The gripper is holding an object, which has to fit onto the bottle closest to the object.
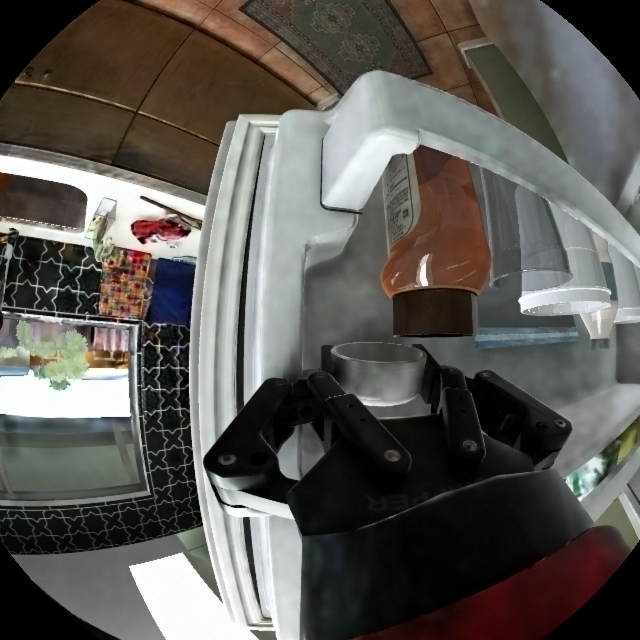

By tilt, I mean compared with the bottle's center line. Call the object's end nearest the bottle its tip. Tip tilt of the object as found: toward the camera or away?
As found, the tip is tilted 10.7° toward the camera.
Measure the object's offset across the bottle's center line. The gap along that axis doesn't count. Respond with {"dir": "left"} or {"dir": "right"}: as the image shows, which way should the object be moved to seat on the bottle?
{"dir": "right"}
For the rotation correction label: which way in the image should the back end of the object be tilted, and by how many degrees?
Right, 3.5°
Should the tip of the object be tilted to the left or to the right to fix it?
The tip should be tilted to the left.
